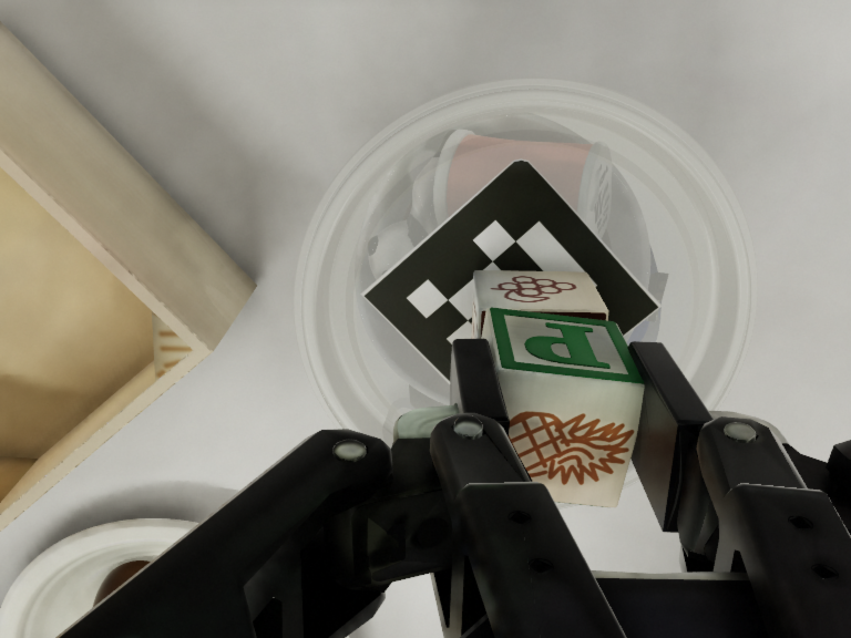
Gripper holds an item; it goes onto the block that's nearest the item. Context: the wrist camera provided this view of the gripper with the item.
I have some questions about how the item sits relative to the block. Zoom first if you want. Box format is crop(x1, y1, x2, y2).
crop(340, 240, 630, 530)
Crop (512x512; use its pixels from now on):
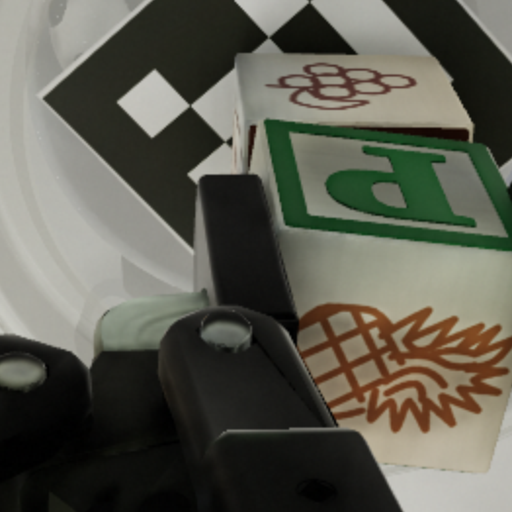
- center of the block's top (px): x=352, y=228
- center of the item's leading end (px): x=352, y=231
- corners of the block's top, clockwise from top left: x=243, y=119, x=476, y=123, x=456, y=331, x=235, y=326
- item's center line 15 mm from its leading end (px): x=369, y=291
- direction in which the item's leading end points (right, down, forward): [-0.01, -0.41, 0.91]
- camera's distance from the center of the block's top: 19.0 cm
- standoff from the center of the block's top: 2.3 mm
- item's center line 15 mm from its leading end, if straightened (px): x=366, y=284
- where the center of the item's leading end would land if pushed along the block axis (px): x=350, y=224
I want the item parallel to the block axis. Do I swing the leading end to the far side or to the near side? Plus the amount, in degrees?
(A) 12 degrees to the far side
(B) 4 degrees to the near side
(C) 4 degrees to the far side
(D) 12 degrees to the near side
C
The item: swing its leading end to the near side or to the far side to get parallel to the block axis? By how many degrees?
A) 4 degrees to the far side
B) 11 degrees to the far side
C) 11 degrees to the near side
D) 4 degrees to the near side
A
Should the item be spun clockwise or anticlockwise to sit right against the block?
anticlockwise
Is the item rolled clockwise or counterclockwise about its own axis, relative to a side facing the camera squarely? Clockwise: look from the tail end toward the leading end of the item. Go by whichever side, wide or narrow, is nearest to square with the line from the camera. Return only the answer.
clockwise
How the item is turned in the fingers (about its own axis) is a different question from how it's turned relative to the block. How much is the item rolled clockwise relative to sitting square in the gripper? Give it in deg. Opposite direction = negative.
6
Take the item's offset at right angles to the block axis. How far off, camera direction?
0.6 mm too close to the camera.
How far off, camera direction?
0.6 mm too close to the camera.
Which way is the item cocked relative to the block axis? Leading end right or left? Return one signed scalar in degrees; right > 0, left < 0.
0
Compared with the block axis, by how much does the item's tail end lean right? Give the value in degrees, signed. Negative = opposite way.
0
